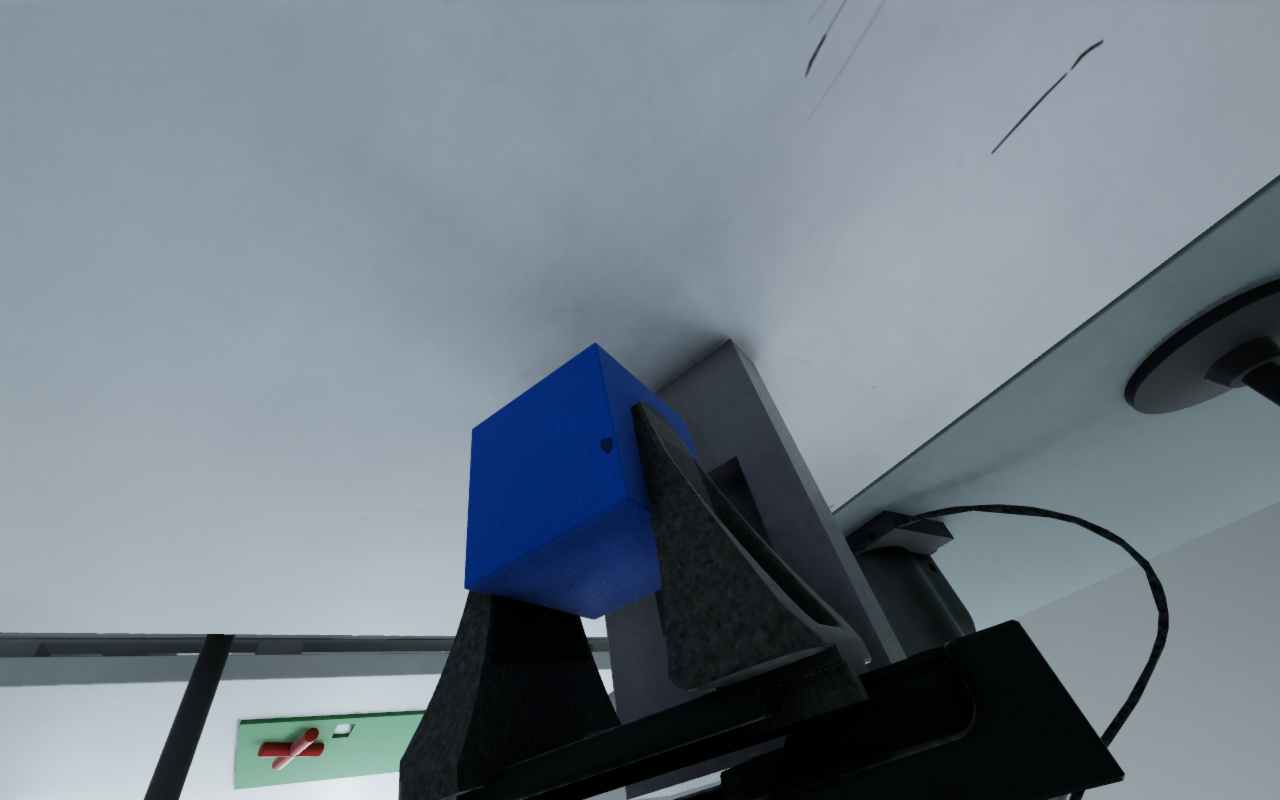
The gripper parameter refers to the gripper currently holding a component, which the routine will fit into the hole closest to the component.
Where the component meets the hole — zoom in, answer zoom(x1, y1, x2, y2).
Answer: zoom(400, 330, 870, 800)
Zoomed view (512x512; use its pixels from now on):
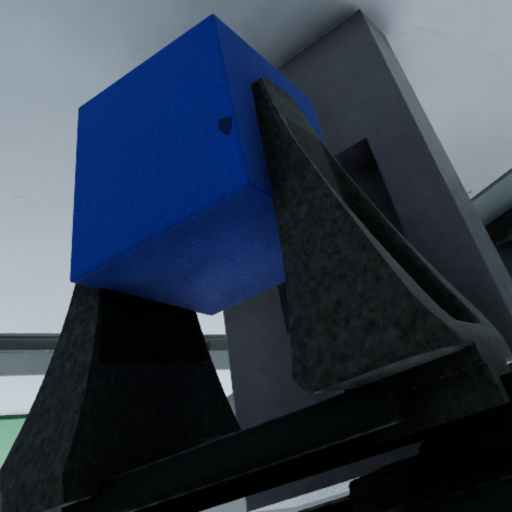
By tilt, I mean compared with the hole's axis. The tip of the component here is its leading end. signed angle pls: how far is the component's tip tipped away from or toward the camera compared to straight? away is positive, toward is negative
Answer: +5°
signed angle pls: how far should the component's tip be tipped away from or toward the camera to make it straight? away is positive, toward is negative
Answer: -5°
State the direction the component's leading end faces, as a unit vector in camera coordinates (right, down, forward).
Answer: [0.56, 0.47, 0.68]
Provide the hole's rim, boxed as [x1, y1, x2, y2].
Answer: [260, 137, 420, 335]
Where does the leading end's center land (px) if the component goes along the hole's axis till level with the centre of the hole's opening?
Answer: (328,233)
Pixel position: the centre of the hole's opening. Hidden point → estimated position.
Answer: (328,231)
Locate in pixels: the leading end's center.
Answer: (264,201)
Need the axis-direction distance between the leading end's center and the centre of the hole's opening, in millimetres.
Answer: 34
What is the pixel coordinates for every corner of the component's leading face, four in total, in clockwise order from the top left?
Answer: (193,168), (311,98), (362,247), (212,316)
